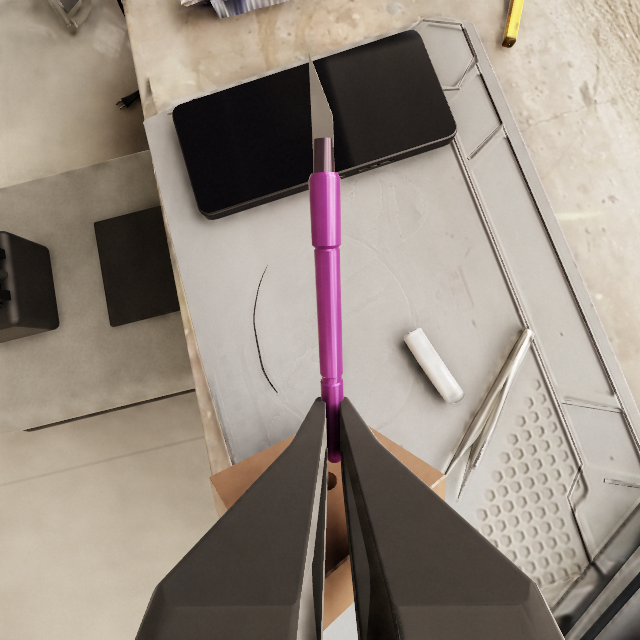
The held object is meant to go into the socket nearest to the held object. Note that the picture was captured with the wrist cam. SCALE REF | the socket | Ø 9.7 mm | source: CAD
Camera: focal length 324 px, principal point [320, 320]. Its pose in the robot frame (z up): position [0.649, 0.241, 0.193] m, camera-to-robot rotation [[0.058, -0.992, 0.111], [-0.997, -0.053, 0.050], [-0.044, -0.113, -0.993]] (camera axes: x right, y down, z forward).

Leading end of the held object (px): [334, 457]
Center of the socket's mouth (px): [324, 480]
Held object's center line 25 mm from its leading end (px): [332, 397]
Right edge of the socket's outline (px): [337, 479]
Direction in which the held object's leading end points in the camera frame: [0.04, 0.94, 0.33]
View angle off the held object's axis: 48 degrees
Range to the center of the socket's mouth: 13.8 cm
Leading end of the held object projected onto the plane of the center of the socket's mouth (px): [336, 485]
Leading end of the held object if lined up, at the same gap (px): [322, 453]
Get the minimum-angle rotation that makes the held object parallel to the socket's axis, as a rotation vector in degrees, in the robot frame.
[-1, 2, 1]
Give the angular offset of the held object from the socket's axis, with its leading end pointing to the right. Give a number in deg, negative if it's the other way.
-1
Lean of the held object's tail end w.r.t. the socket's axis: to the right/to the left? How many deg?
1 degree right
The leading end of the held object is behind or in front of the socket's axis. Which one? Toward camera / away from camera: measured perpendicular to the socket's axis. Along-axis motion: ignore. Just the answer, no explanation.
In front
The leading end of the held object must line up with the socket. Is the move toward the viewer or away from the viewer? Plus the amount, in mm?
2.8 mm away
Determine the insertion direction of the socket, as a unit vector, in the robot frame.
[-0.91, -0.10, -0.41]
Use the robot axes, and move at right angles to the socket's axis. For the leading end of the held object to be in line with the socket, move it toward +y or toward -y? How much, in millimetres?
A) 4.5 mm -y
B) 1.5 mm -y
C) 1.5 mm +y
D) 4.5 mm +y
D
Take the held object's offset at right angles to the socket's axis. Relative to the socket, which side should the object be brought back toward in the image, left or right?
Left
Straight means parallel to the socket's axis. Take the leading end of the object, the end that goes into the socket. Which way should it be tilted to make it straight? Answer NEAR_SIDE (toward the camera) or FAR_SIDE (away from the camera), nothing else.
NEAR_SIDE
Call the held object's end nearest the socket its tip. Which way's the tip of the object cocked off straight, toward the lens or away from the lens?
Away
